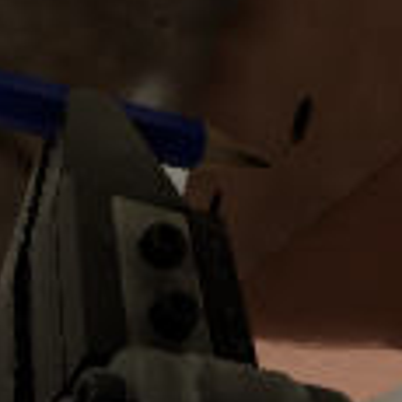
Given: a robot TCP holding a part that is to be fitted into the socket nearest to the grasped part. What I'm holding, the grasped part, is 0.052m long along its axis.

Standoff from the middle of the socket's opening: 2.4 mm
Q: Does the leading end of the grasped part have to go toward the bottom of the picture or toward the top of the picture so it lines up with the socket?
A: Up
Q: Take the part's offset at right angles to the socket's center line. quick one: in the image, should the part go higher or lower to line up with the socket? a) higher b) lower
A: a
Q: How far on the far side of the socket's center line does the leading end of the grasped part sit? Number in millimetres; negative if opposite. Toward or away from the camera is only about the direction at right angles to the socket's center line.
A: 2.3
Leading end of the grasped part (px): (268, 164)
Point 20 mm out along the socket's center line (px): (182, 83)
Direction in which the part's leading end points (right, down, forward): [0.85, 0.28, 0.43]
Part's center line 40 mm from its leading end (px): (35, 106)
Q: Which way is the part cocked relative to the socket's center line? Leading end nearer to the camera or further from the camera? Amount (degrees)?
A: Further, 15.1 deg
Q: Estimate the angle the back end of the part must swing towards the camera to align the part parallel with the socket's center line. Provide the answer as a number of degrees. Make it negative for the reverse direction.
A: -15.1
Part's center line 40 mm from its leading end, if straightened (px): (27, 90)
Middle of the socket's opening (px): (301, 120)
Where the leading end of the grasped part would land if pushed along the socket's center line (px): (282, 168)
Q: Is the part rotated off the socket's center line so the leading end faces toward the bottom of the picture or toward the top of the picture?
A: Up
